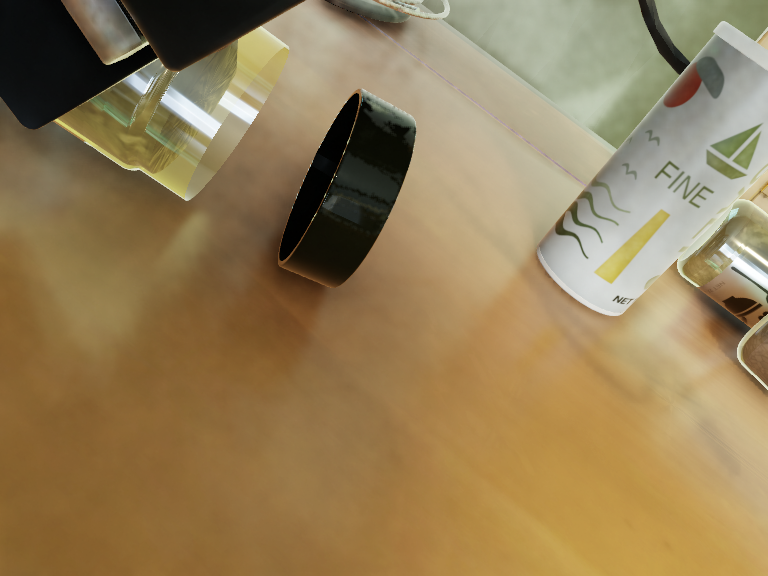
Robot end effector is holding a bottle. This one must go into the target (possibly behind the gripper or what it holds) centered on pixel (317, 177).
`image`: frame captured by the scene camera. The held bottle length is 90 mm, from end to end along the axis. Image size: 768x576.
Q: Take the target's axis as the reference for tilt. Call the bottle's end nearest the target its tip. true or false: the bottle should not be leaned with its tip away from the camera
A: false
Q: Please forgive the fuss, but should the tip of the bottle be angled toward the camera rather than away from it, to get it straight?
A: No
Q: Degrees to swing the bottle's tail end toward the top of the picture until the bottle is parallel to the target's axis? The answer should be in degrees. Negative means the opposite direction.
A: -10
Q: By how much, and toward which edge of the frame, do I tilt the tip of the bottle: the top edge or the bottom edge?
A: 10° toward the top edge
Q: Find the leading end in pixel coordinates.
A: [237, 125]
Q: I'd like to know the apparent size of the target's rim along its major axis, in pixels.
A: 185 px
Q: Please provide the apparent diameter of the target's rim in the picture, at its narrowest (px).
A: 25 px
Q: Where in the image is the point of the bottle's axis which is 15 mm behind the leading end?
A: [178, 83]
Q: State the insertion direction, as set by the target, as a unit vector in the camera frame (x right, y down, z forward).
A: [0.88, 0.39, 0.29]
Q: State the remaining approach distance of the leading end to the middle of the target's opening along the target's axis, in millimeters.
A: 20.4 mm
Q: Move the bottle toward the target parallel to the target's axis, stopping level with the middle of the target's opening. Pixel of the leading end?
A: [322, 166]
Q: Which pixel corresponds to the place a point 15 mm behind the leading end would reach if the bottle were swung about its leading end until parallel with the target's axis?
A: [171, 92]
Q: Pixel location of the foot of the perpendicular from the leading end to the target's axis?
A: [232, 137]
